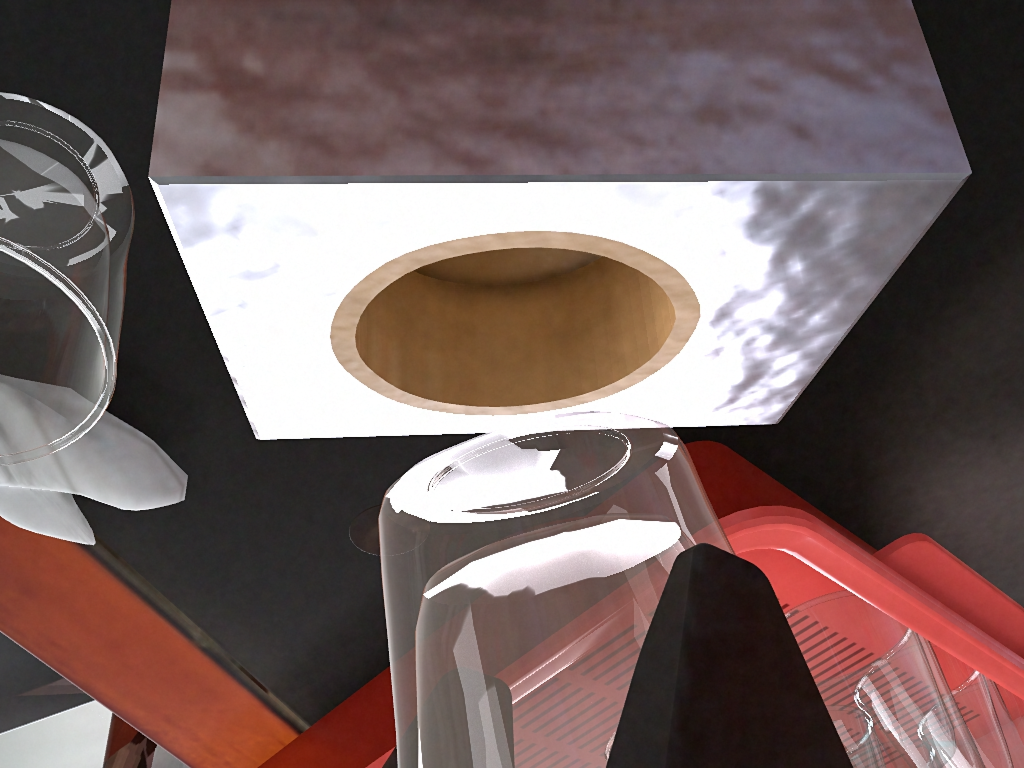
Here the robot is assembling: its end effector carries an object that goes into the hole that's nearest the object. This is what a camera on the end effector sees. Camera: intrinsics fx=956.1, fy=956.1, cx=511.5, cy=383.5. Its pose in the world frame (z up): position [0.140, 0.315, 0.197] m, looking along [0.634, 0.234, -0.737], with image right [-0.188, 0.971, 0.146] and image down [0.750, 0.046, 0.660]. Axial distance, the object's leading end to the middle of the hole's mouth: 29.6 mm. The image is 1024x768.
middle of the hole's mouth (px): [515, 338]
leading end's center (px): [533, 467]
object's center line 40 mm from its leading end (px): [599, 749]
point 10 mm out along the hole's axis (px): [519, 389]
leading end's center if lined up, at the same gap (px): [527, 498]
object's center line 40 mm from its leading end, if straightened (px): [556, 755]
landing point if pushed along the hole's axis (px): [519, 297]

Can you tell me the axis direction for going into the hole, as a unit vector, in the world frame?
[-0.37, 0.00, -0.93]

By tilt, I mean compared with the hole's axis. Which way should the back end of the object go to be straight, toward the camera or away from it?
Toward the camera, by 2°.

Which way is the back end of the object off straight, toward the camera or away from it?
Away from the camera, by 2°.

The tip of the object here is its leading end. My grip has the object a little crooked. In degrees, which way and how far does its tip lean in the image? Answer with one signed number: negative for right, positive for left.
8°

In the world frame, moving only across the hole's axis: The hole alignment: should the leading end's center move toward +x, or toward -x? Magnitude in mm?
+x, 12.4 mm

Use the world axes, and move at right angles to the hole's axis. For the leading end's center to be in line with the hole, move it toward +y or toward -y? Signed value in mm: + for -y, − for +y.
-2.4

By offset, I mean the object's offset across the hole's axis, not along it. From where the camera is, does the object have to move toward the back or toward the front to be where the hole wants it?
back

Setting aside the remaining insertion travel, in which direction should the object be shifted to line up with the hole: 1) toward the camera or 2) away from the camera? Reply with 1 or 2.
2
